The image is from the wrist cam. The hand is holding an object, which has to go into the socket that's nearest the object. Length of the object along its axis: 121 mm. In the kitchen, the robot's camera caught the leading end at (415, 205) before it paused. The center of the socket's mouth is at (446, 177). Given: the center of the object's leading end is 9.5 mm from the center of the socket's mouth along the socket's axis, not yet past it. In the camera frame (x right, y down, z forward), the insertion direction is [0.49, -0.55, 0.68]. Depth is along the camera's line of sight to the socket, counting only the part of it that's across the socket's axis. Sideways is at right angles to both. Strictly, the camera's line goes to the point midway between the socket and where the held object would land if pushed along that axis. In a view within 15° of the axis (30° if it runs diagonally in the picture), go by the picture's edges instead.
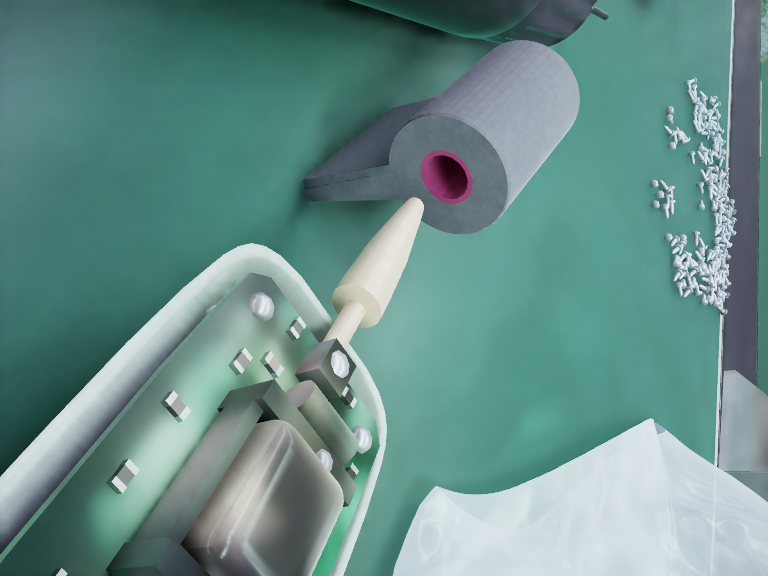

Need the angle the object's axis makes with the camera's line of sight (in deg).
35°
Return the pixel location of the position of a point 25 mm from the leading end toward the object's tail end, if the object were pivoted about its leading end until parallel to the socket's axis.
(322, 301)
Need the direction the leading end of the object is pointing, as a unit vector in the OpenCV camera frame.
[0.32, -0.59, 0.74]
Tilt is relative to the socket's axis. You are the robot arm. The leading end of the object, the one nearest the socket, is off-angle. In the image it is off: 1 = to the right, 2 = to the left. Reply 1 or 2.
2
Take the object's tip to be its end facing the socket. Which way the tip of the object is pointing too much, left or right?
It points too much to the left.
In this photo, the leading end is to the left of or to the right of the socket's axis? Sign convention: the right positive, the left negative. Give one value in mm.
-0.4
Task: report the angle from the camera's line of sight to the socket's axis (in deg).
38°
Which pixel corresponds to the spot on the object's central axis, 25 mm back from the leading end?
(355, 309)
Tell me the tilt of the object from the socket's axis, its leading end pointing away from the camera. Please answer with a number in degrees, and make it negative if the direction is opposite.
6
